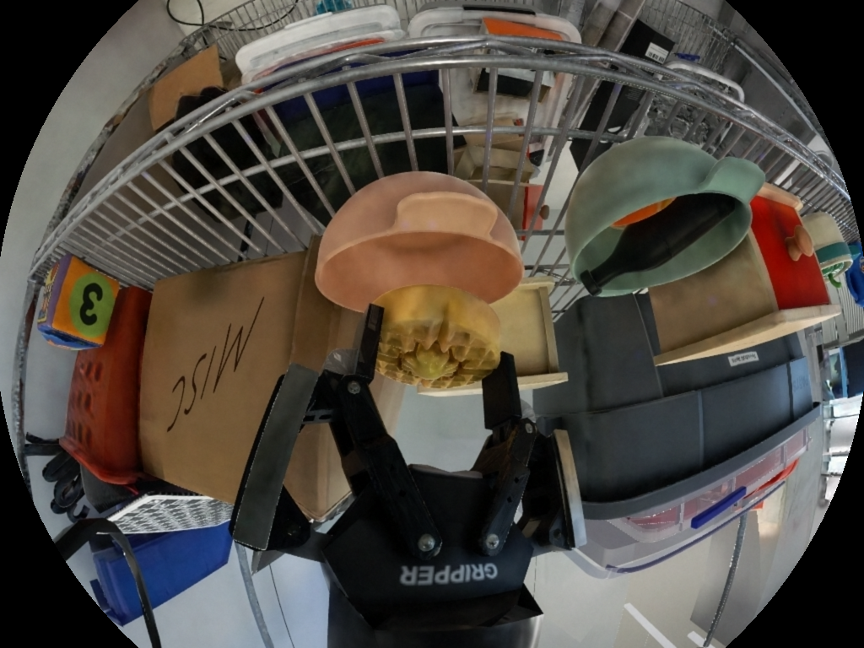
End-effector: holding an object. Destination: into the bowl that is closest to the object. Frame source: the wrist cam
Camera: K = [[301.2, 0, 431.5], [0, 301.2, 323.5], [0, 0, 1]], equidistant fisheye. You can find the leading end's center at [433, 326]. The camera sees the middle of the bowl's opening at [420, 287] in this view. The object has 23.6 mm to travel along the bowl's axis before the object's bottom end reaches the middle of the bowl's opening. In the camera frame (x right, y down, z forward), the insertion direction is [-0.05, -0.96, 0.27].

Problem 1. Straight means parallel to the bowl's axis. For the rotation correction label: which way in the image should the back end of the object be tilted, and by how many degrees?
Right, 7°

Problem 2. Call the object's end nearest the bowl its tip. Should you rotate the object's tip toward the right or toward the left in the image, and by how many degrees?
Toward the left, 7°

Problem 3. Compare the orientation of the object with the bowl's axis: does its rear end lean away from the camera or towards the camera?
Towards

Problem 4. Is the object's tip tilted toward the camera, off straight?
No.

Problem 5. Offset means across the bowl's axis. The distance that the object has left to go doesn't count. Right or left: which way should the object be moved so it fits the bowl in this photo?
left

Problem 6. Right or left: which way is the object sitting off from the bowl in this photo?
right

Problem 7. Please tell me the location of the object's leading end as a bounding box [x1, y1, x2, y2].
[368, 282, 499, 358]

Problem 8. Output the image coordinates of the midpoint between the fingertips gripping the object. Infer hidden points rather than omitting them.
[439, 330]

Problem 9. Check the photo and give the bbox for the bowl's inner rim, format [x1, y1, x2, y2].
[319, 233, 519, 316]

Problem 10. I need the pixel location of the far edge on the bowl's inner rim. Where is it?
[422, 316]

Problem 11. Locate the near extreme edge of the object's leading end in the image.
[435, 281]

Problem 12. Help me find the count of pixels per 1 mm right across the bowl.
1.7

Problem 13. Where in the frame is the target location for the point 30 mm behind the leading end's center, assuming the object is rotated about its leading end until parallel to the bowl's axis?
[436, 381]

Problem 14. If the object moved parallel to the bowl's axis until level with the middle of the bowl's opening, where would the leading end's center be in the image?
[431, 287]
